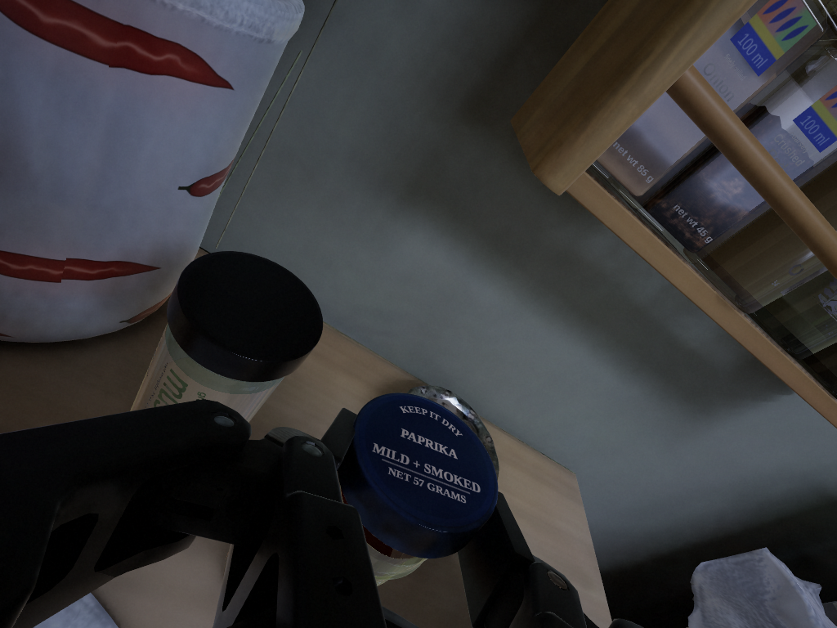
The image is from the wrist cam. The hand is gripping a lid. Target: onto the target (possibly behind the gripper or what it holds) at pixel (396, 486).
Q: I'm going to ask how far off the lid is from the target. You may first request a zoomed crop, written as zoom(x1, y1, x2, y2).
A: zoom(250, 298, 580, 628)
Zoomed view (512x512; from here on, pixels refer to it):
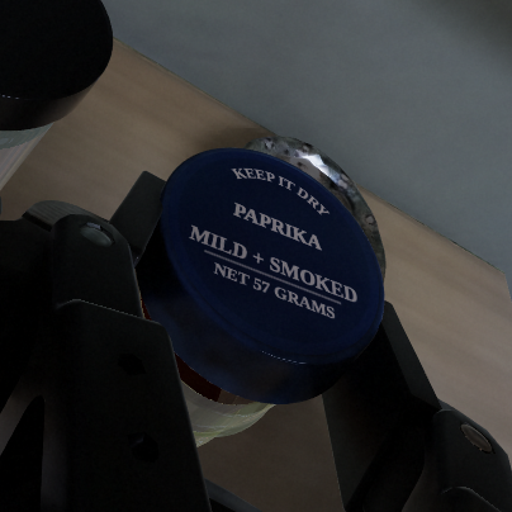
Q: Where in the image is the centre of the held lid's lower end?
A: [250, 276]
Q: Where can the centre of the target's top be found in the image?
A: [227, 293]
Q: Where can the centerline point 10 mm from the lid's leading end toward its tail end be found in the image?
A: [271, 246]
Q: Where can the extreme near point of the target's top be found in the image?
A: [146, 348]
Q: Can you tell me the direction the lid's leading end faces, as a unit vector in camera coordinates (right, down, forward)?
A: [-0.44, 0.79, 0.43]
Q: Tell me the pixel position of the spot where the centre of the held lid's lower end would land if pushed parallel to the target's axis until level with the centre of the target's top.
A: [229, 290]
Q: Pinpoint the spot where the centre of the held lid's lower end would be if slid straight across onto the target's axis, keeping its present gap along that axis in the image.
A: [248, 279]
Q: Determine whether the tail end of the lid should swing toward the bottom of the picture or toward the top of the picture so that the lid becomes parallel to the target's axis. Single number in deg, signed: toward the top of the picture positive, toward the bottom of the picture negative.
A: -14
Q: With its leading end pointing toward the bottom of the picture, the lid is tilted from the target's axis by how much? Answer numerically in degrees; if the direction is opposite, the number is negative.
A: +14
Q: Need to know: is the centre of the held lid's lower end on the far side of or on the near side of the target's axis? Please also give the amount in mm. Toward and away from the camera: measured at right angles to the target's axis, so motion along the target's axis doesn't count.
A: far side, 0.9 mm
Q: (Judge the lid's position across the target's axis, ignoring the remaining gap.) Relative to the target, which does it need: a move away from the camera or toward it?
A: toward
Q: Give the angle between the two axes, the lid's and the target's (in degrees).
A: 14 degrees
